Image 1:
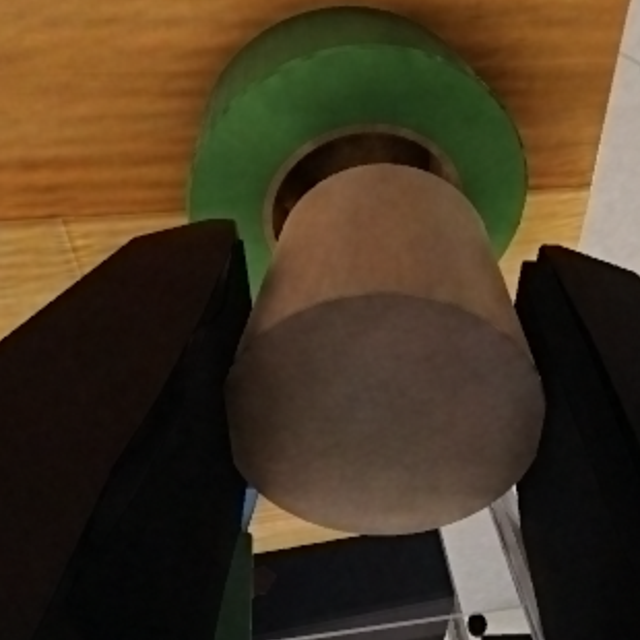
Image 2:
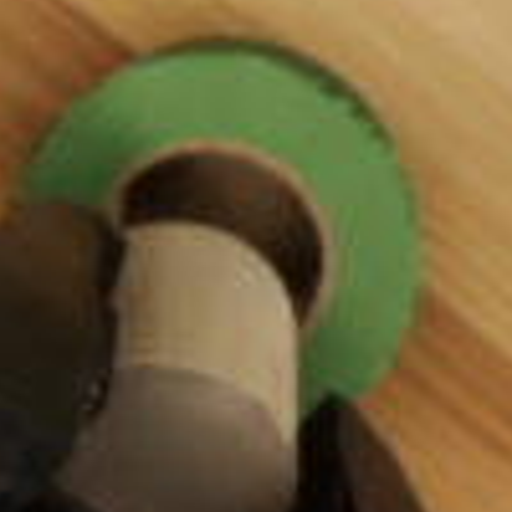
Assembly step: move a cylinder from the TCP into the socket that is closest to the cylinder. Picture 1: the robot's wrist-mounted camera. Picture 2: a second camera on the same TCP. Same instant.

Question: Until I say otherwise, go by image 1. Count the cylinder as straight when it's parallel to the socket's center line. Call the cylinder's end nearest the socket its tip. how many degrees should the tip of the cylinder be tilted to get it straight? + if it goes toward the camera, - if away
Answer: +10.4°

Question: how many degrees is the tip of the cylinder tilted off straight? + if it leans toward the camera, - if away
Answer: -10.4°

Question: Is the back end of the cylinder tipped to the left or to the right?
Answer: left

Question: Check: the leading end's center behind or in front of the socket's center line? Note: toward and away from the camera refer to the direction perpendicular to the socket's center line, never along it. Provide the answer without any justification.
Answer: In front
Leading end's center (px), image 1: x=384, y=263
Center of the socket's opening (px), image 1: x=366, y=217
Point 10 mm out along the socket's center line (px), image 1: x=376, y=252
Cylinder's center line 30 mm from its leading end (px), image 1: x=383, y=428
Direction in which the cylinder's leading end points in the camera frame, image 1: [-0.01, -0.44, 0.90]
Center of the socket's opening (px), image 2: x=209, y=262
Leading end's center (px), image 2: x=175, y=327
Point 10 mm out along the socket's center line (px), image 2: x=201, y=282
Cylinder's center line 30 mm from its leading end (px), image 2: x=155, y=478
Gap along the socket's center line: 18.0 mm
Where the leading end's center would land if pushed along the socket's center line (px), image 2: x=192, y=285
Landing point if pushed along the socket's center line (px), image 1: x=365, y=196

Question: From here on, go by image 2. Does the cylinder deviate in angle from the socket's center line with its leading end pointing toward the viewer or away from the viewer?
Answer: Toward

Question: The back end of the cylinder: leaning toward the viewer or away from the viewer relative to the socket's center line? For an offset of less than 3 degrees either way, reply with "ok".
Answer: Away
